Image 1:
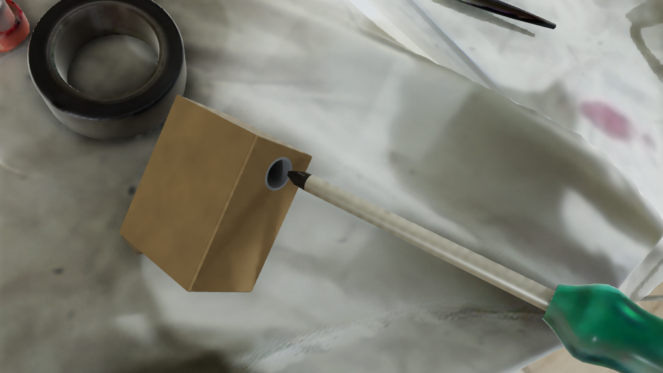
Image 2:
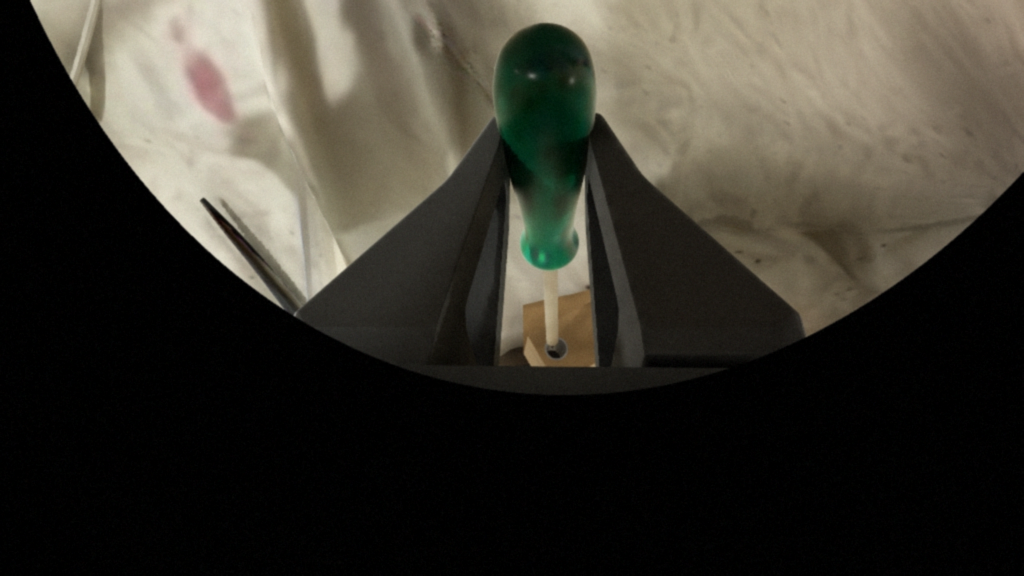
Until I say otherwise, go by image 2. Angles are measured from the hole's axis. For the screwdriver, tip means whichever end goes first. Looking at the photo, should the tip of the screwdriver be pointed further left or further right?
It should be pointed further left.
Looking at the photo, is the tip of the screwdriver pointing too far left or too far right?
It's pointing too far right.
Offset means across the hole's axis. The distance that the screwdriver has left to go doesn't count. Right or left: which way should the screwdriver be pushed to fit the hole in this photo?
It should be pushed to the right.
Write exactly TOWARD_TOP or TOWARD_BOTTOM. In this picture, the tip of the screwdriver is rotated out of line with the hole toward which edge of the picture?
TOWARD_BOTTOM
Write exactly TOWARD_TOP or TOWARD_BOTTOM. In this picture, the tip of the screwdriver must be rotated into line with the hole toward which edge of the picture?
TOWARD_TOP
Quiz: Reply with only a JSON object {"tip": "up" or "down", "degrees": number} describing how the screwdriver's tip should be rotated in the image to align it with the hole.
{"tip": "up", "degrees": 9}
